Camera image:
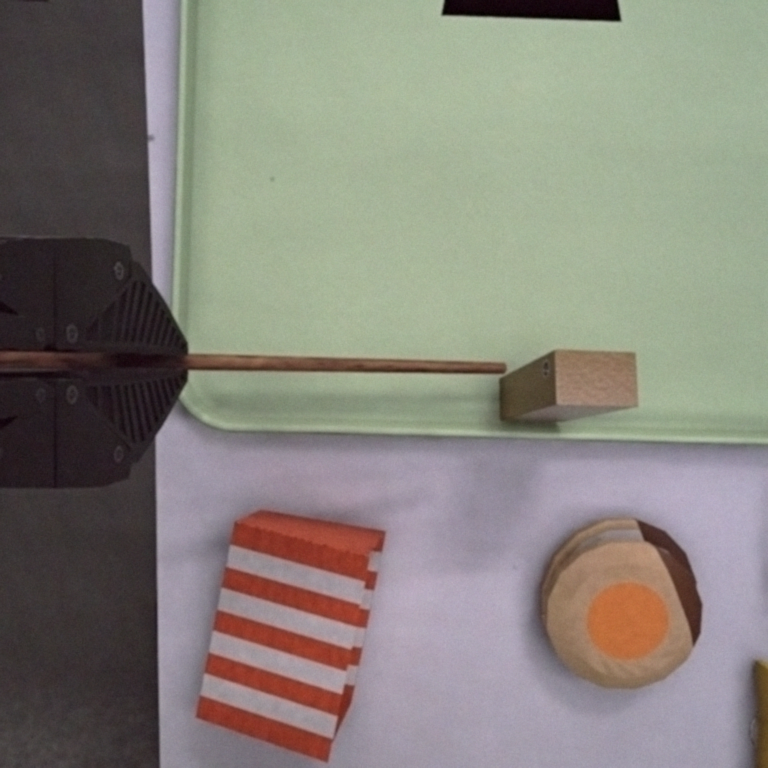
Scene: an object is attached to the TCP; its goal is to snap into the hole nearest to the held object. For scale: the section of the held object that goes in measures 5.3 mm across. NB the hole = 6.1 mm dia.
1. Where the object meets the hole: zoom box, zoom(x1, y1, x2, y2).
zoom(420, 280, 590, 450)
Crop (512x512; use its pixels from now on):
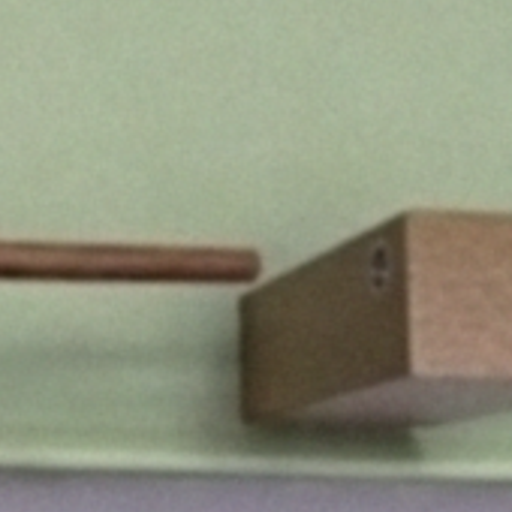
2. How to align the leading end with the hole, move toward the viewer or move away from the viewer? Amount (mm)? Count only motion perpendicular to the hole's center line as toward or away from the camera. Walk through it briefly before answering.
Leading end at [255, 266], hole at [378, 267]
Gap along the axis ≈ 14.7 mm
Pushed straight in, it lands at [356, 269]
Its miss has a component of 22.4 px away from the viewer
Scale that way ≈ 2.72 px/mm
Offset = 22.4 / 2.72 = 8.2 mm
Answer: 8.2 mm toward
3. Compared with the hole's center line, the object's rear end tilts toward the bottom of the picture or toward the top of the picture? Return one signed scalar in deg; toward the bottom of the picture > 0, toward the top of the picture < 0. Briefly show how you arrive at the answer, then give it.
Leading end at [255, 266]
30 mm back along its center line: [57, 262]
If it were straight, that would be at [44, 258]
The difference has a component of 2.9 px toward the bottom of the picture
At about 7.31 px/mm, that's 2.9 / 7.31 = 0.4 mm
Its rear end leans asin(0.4 / 30) = 1° that way, so its leading end points toward the top of the picture
Answer: +1
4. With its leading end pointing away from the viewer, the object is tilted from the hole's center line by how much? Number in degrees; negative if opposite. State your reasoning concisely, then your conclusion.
If it were straight, the object would be seen about 72° from end-on
It's seen about 61° from end-on
Its rear end leans 72 - 61 = 11° toward the viewer, so its leading end points away from the viewer
Answer: +11
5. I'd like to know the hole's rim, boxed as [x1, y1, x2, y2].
[370, 245, 387, 290]
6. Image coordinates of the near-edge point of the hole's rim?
[387, 267]
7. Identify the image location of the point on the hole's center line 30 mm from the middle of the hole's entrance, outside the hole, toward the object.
[164, 260]
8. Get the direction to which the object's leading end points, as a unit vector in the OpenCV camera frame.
[0.95, 0.01, 0.30]
